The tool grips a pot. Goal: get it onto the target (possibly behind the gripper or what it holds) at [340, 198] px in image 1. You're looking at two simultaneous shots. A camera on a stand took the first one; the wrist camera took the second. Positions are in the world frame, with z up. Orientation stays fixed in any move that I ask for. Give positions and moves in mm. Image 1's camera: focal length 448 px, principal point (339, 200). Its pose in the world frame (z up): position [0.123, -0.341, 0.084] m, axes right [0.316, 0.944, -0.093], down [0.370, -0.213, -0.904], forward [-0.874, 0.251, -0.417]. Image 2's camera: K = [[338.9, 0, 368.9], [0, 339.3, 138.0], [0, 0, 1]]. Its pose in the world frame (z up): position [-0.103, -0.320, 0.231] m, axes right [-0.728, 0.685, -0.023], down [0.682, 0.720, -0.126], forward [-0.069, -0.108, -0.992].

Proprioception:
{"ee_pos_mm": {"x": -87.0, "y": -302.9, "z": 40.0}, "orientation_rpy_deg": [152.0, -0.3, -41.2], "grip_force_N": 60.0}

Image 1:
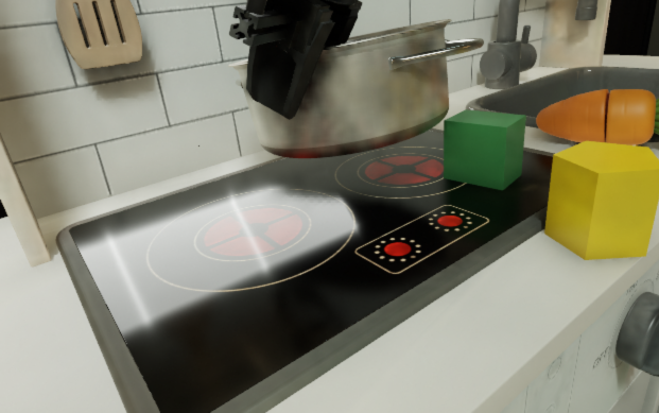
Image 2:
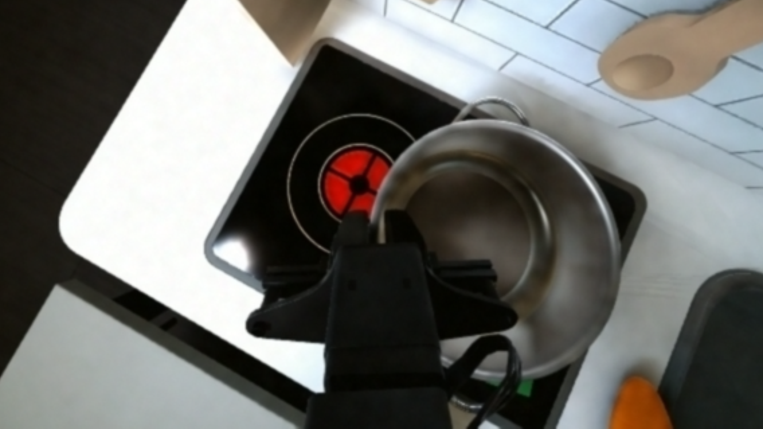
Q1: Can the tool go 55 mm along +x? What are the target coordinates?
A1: {"x": -32.0, "y": -302.9, "z": 40.0}

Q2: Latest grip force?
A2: 60.0 N
